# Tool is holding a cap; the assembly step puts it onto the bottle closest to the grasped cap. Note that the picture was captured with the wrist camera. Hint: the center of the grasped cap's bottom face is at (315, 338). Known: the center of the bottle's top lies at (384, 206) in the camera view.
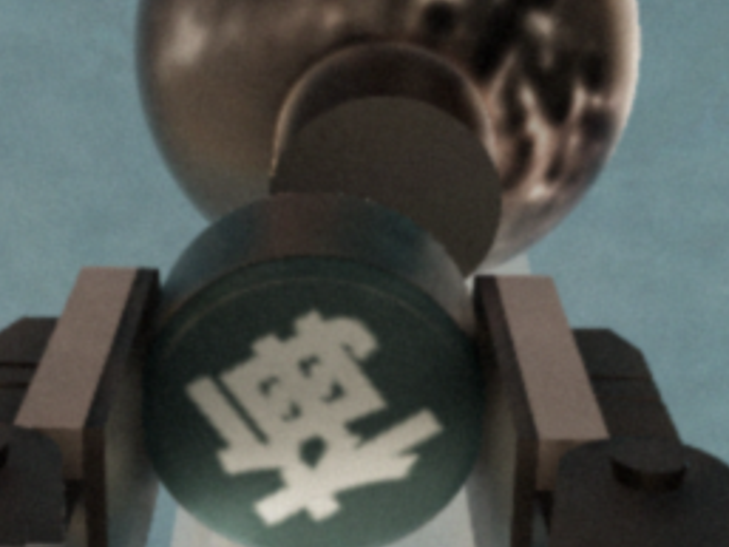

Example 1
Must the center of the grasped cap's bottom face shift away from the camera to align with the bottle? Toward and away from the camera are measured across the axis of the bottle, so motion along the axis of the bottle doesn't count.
no

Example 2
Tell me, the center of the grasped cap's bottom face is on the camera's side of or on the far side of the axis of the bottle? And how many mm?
4 mm to the far side

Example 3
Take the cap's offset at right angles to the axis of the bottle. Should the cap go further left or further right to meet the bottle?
right

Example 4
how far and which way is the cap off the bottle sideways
6 mm left

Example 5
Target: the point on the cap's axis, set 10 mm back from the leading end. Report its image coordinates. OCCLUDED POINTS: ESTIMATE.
(313, 392)

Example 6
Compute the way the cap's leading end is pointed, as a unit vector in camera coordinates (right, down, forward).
[0.03, -0.42, 0.91]

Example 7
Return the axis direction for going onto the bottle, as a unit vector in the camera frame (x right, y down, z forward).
[0.05, -0.42, 0.91]

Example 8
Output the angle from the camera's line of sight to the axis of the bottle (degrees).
23

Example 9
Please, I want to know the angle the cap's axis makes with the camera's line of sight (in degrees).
28

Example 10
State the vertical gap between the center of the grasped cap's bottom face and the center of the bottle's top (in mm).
23

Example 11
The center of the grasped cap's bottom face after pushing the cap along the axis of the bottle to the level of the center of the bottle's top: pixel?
(321, 237)

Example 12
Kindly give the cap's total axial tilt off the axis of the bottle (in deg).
1
